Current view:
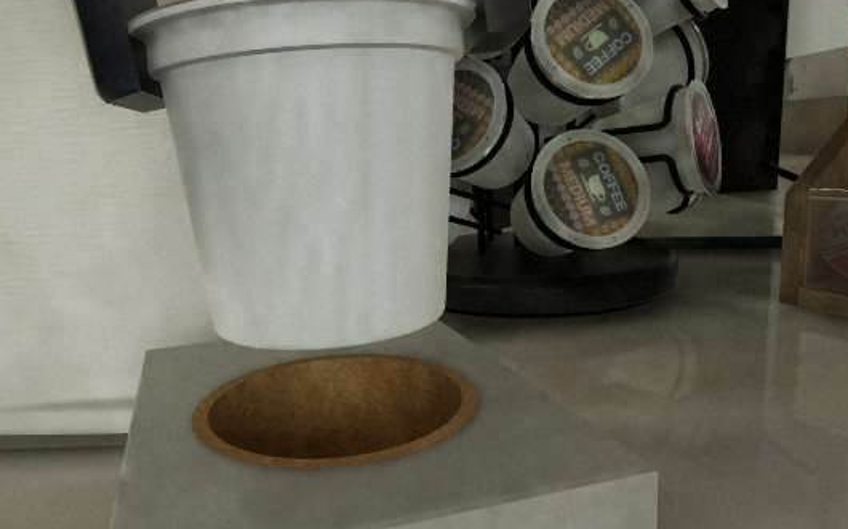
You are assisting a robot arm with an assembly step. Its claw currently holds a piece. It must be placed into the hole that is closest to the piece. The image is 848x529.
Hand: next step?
Move the piece 4.5 mm to the far side. Then push it straight in.
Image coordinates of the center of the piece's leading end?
[331, 317]
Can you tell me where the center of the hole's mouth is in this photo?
[335, 399]
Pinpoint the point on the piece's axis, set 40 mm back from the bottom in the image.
[308, 60]
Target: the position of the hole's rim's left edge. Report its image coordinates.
[209, 410]
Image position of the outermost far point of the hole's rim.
[332, 358]
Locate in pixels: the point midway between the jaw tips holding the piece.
[319, 91]
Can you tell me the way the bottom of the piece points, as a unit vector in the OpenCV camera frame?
[0.07, 0.98, 0.18]
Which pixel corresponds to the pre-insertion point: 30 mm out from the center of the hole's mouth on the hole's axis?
[322, 226]
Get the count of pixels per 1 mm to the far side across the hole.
2.2
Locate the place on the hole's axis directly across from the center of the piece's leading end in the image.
[329, 310]
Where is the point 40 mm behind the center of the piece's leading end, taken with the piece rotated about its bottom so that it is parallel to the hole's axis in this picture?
[310, 58]
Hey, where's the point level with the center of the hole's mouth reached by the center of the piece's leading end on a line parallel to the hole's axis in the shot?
[338, 409]
